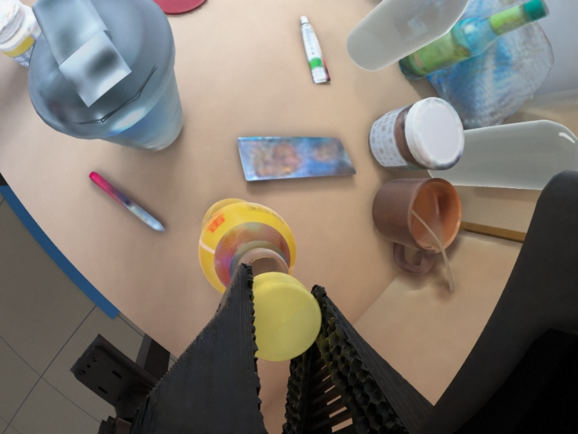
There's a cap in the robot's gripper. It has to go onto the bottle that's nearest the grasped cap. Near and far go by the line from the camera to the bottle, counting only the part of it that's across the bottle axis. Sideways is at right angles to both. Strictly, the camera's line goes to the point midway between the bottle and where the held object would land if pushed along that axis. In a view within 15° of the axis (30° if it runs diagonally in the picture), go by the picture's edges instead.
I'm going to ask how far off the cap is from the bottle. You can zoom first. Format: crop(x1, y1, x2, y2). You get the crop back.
crop(190, 240, 320, 370)
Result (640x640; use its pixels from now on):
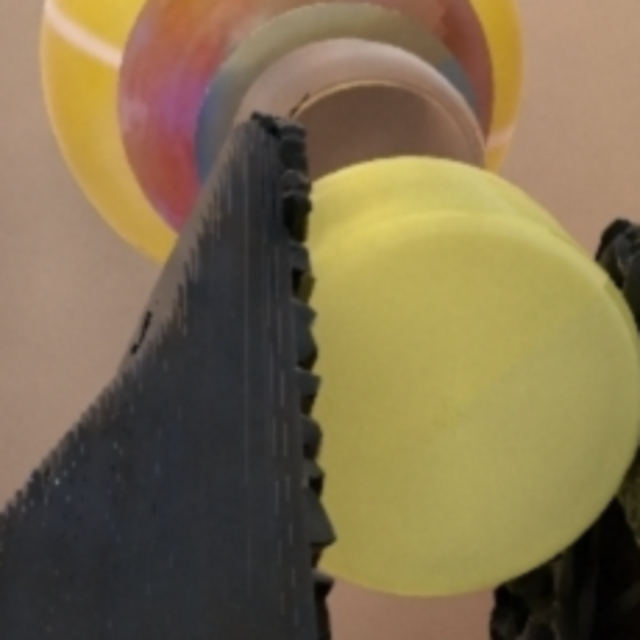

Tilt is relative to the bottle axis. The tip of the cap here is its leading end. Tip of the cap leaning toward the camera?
No

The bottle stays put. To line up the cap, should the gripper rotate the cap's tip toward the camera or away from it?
Rotate the tip 5.4° toward the camera.

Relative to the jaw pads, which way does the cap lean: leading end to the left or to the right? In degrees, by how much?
right, 2.2 deg

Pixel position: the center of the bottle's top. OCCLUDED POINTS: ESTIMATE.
x=368, y=188

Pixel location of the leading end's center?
x=404, y=341

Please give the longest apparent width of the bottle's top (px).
243 px

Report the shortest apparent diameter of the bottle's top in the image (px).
224 px

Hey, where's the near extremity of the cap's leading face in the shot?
x=305, y=184

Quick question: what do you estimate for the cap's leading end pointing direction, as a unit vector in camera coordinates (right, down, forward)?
[-0.24, -0.02, 0.97]

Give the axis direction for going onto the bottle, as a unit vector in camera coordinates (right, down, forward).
[-0.28, -0.10, 0.96]

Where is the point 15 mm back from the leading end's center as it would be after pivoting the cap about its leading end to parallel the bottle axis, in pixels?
x=453, y=423

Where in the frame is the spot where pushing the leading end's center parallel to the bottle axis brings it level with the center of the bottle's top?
x=327, y=206

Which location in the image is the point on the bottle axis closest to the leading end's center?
x=457, y=316

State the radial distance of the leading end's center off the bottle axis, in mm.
4.6 mm
